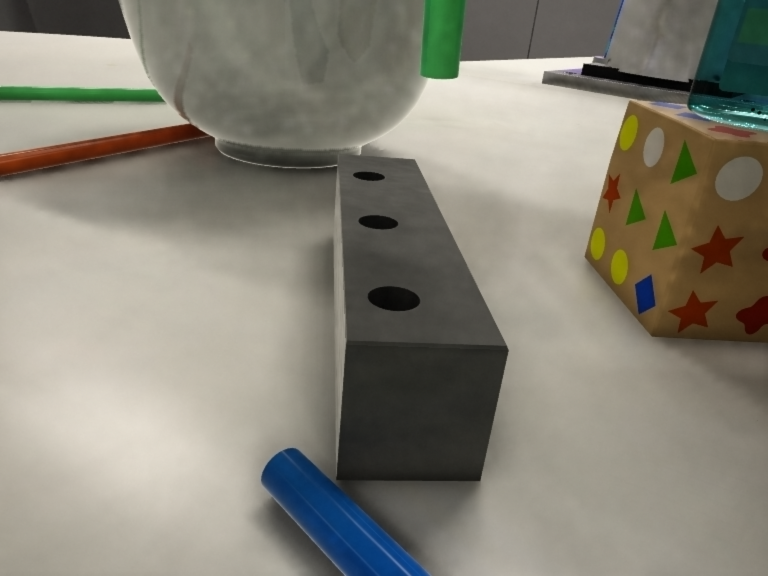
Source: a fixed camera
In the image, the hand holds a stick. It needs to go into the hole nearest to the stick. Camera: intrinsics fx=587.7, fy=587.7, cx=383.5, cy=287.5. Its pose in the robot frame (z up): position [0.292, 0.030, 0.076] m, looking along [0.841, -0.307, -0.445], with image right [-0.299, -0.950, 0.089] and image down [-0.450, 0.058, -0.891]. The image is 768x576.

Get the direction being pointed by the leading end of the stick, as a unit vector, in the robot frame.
[0.07, -0.08, -0.99]
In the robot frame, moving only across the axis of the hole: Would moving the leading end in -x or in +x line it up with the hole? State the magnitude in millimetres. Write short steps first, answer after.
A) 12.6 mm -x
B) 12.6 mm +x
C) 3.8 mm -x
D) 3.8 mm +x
Move right ≈ -9.9 mm, along [-0.36, -0.93, 0.00]
Move away from the camera ≈ 0.3 mm, along [0.93, -0.36, 0.00]
x: -9.9 × -0.36 + 0.3 × 0.93 = 3.8 mm
=> D
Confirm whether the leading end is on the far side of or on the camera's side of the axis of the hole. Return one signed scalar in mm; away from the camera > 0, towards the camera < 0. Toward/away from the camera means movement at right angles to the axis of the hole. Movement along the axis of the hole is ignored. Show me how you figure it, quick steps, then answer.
Leading end at [439, 75], hole at [378, 222]
Gap along the axis ≈ 33.9 mm
Pushed straight in, it lands at [420, 227]
Its miss has a component of 0.5 px towards the camera
Scale that way ≈ 1.47 px/mm
Offset = 0.5 / 1.47 = 0.3 mm
=> -0.3
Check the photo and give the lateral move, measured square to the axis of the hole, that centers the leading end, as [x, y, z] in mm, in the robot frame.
[3.8, 9.1, 0.0]
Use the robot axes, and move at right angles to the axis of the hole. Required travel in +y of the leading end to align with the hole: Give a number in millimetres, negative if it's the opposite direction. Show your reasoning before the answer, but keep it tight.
Move right ≈ -9.9 mm, along [-0.36, -0.93, 0.00]
Move away from the camera ≈ 0.3 mm, along [0.93, -0.36, 0.00]
y: -9.9 × -0.93 + 0.3 × -0.36 = 9.1 mm
=> +9.1
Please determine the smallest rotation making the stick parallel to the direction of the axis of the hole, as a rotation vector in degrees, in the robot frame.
[4, 4, 0]
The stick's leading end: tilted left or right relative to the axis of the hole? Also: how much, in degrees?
right, 3 deg
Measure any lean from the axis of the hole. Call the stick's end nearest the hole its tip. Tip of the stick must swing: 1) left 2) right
1
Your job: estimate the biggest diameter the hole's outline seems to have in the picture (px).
40 px
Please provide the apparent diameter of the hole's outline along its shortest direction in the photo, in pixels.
14 px
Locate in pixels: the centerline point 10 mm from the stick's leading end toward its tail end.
[443, 23]
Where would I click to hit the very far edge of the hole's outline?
[379, 215]
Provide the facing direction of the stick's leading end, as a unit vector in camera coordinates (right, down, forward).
[-0.04, 0.85, 0.53]
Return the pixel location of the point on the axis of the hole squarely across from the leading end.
[392, 70]
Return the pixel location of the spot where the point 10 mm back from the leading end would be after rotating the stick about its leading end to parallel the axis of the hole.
[445, 22]
